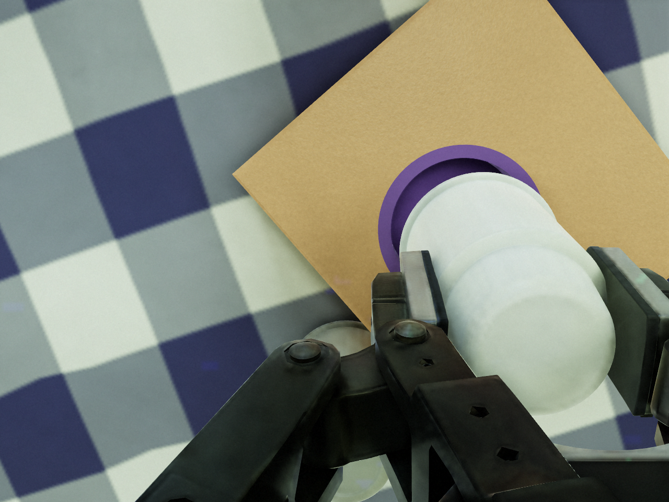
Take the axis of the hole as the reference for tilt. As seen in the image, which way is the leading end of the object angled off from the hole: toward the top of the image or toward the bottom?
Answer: top
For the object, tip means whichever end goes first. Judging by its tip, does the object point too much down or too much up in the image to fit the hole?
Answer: up
